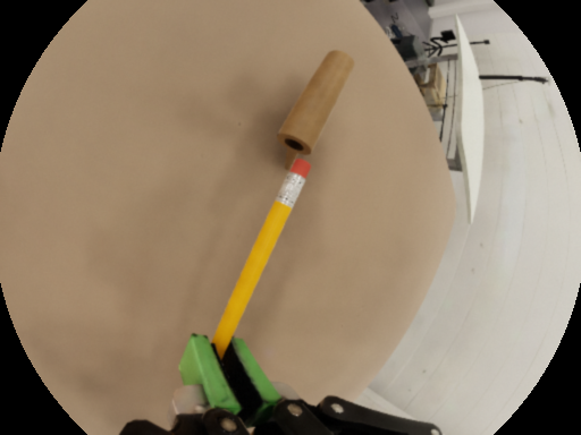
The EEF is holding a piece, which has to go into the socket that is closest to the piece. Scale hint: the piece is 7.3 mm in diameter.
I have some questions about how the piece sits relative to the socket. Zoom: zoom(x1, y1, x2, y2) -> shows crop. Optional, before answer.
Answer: zoom(260, 110, 400, 250)
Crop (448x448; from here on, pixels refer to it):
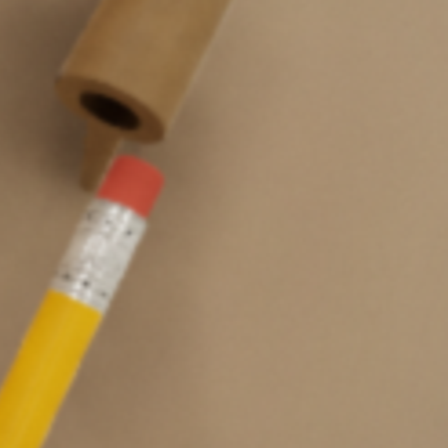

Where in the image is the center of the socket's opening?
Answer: (109,111)

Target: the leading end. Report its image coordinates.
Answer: (140,167)

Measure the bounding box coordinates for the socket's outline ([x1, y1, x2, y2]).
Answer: [78, 92, 141, 129]

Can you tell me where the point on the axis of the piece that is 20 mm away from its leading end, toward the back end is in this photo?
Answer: (69,315)

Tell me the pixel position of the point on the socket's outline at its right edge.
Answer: (140,126)

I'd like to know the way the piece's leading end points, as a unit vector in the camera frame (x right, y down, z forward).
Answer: [0.42, -0.90, 0.06]

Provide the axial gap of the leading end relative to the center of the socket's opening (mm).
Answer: 6.3

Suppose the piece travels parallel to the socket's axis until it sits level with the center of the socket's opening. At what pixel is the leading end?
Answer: (161,125)

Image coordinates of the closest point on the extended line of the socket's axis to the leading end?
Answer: (88,151)

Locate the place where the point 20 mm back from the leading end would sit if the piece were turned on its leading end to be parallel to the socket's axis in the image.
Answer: (68,314)

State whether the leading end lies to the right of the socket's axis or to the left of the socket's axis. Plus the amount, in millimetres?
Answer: 6.7 mm right

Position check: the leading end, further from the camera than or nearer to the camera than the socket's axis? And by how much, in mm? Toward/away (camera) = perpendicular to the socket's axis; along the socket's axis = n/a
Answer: 3.7 mm nearer

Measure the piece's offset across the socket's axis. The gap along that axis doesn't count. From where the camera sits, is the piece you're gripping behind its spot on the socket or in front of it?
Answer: In front
